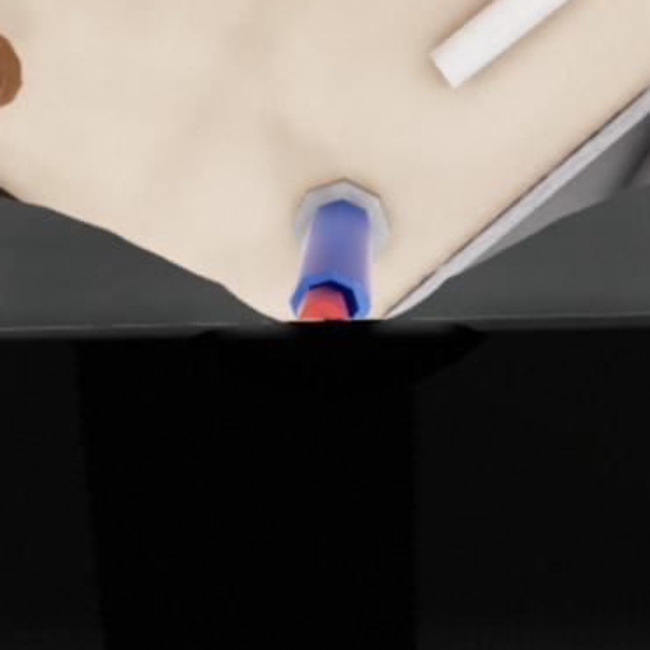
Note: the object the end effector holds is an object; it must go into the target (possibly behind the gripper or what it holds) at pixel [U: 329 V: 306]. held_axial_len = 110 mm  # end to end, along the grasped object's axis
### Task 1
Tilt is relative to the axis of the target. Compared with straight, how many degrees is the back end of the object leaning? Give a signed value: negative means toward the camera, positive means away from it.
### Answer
-13.0°
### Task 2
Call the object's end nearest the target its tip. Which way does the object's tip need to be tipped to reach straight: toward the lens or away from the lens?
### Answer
Toward the lens, by 13.0°.
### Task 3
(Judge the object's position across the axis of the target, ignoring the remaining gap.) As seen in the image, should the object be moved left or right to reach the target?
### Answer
Right
